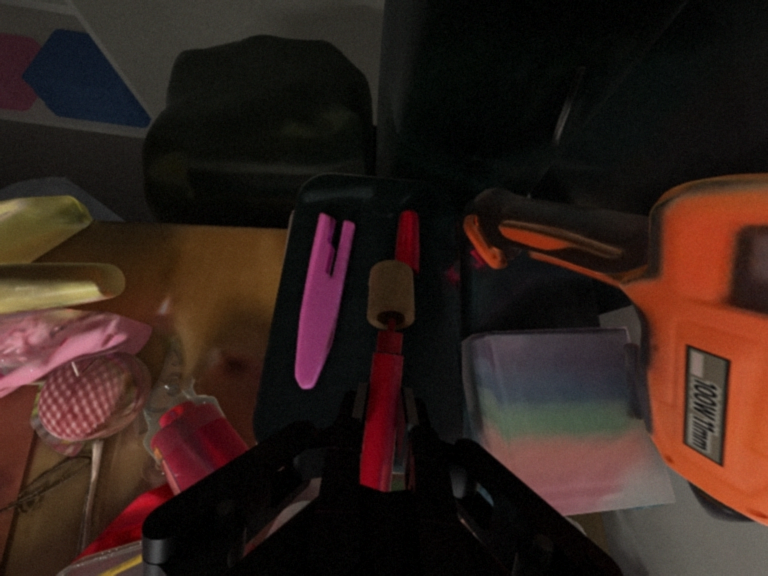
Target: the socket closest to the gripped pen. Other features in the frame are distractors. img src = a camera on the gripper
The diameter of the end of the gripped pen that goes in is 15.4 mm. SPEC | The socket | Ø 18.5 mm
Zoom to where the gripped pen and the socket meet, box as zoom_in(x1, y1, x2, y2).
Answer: zoom_in(320, 300, 460, 440)
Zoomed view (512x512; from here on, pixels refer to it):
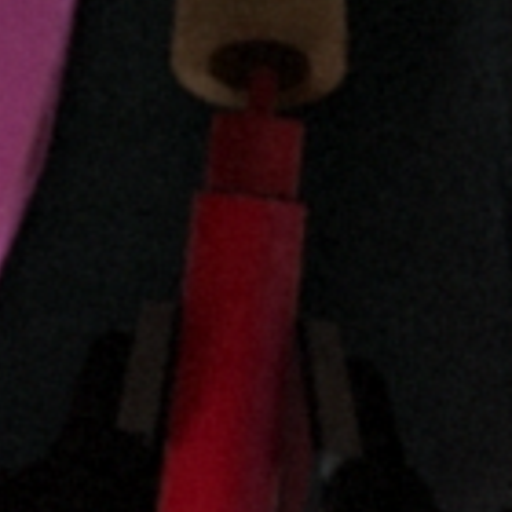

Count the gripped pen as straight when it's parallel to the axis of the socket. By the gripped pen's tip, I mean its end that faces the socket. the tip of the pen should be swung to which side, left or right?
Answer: left

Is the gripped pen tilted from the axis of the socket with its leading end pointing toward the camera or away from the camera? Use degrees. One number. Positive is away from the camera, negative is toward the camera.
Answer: -25

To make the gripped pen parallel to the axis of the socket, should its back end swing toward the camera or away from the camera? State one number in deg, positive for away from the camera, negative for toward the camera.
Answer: -25
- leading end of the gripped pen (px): (263, 67)
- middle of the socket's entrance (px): (258, 67)
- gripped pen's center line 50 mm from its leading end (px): (231, 374)
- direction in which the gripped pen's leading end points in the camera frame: [0.11, -0.97, 0.21]
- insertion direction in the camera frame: [0.03, -0.80, 0.60]

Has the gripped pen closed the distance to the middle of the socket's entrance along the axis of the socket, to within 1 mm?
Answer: yes
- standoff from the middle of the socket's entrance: 0.9 mm
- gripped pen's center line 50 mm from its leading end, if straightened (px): (258, 367)
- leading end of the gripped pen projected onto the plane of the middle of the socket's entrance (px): (263, 62)
